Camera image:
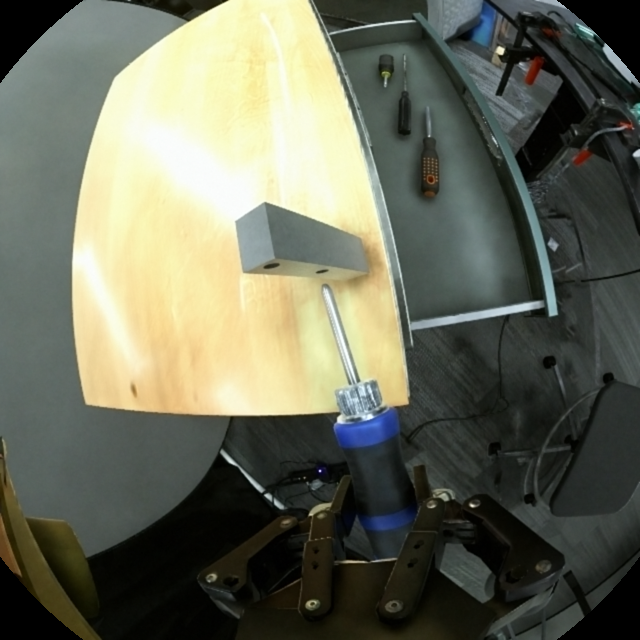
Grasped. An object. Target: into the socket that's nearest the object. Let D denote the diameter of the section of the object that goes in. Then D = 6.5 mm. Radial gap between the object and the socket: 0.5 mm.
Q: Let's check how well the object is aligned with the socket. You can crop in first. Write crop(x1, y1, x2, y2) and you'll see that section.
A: crop(270, 250, 370, 350)
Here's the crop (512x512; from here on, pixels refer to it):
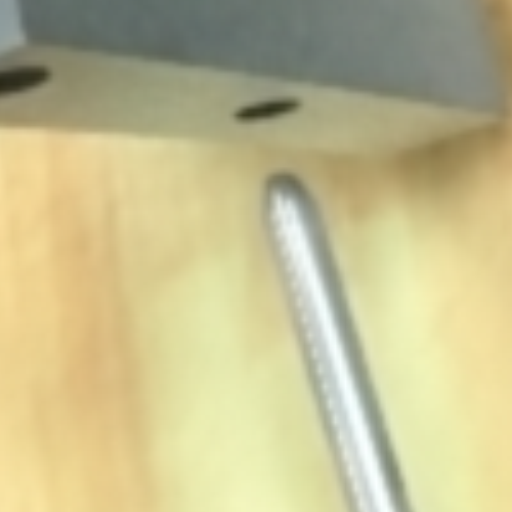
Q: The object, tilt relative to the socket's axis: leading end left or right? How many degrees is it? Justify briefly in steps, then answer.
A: Leading end at (278, 177)
30 mm back along its center line: (357, 438)
If it were straight, that would be at (337, 444)
The difference has a component of 20.7 px right
At about 9.31 px/mm, that's 20.7 / 9.31 = 2.2 mm
Its back end leans asin(2.2 / 30) = 4° that way, so its leading end points left
Answer: 4° left
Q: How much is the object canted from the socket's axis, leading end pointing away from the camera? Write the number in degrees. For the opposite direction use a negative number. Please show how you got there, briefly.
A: If it were straight, the object would be seen about 81° from end-on
It's seen about 74° from end-on
Its back end leans 81 - 74 = 7° towards the camera, so its leading end points away from the camera
Answer: 7
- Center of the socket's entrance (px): (267, 110)
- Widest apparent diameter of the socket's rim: 69 px
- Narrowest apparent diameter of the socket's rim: 14 px
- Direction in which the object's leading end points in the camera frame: [-0.27, -0.95, 0.16]
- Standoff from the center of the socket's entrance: 7.1 mm
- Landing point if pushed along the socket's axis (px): (265, 115)
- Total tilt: 8°
